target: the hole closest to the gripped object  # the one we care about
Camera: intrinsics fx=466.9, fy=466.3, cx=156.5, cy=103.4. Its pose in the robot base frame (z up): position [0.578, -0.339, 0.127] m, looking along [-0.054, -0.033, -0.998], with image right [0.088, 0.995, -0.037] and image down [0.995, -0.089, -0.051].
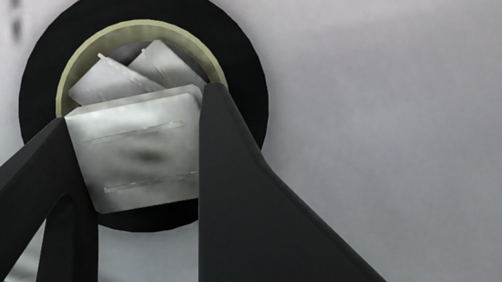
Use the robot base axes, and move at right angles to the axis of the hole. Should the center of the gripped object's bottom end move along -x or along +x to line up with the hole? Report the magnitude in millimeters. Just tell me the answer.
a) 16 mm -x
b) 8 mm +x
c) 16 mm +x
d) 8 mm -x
d
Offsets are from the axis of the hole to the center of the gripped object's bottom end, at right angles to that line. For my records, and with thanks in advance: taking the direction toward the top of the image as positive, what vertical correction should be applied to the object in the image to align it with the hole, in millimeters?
+8 mm
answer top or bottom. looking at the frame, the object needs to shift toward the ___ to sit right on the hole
top
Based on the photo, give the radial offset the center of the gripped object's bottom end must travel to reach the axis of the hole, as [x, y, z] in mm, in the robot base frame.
[-7.8, -2.5, 0.0]
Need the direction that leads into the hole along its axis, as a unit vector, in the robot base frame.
[0.00, 0.00, -1.00]
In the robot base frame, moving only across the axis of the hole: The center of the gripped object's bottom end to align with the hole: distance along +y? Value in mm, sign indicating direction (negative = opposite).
-3
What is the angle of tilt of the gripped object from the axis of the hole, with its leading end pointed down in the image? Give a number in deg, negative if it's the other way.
-16.7
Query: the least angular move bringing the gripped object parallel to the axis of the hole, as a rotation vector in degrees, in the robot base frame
[-10, -16, 0]
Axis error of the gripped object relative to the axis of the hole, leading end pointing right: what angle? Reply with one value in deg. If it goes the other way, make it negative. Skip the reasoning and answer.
8.0
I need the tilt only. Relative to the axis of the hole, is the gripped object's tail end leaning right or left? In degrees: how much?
8.0 degrees left
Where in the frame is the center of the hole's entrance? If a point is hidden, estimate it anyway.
x=142, y=105
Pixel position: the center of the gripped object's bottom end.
x=154, y=140
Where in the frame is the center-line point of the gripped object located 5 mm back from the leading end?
x=149, y=148
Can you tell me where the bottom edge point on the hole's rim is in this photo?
x=142, y=189
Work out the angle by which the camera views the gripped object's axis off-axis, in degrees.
21.2
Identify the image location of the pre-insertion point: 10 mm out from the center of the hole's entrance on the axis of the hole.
x=138, y=103
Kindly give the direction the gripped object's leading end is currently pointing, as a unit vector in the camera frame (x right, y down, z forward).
[0.17, -0.24, 0.95]
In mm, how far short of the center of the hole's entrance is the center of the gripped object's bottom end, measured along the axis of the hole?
Hard to tell from nearly end-on: about 1 to 12 mm. A side view would help.
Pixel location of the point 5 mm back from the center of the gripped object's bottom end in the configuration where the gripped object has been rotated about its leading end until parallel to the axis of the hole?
x=153, y=141
